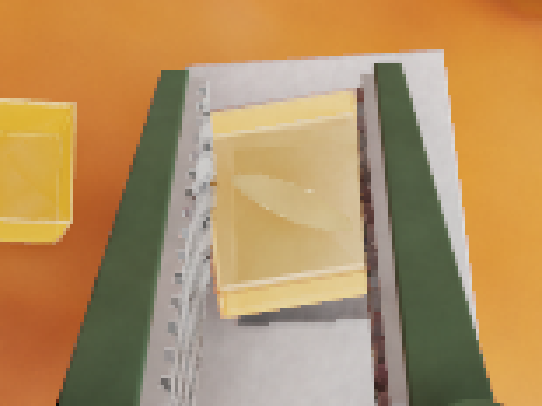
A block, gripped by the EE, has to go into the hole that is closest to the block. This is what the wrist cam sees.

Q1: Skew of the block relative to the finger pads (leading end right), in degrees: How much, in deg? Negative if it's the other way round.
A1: 0

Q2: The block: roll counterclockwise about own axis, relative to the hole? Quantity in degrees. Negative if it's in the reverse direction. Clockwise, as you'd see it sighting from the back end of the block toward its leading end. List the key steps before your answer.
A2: Across its leading end, its midline runs from (209, 225) to (376, 197)
Matched to the hole, that would run from (208, 216) to (377, 206)
So it's rolled about 6° counterclockwise
Final answer: 6

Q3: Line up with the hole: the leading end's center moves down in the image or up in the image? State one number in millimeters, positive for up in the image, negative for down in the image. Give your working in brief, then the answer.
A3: Leading end at (292, 211), hole at (319, 221)
Gap along the axis ≈ 1.3 mm
Pushed straight in, it lands at (293, 213)
Its miss has a component of 8.1 px up in the image
Scale that way ≈ 5.77 px/mm
Offset = 8.1 / 5.77 = 1.4 mm
Final answer: -1.4

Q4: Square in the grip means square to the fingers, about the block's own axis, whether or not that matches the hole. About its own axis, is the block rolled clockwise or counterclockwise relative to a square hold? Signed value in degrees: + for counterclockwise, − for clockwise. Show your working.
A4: Across its leading end, its midline runs from (209, 225) to (376, 197)
Square in the fingers, that would run from (208, 214) to (377, 208)
So it's rolled about 8° counterclockwise
Final answer: 8

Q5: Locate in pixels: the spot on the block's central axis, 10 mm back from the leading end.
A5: (290, 195)
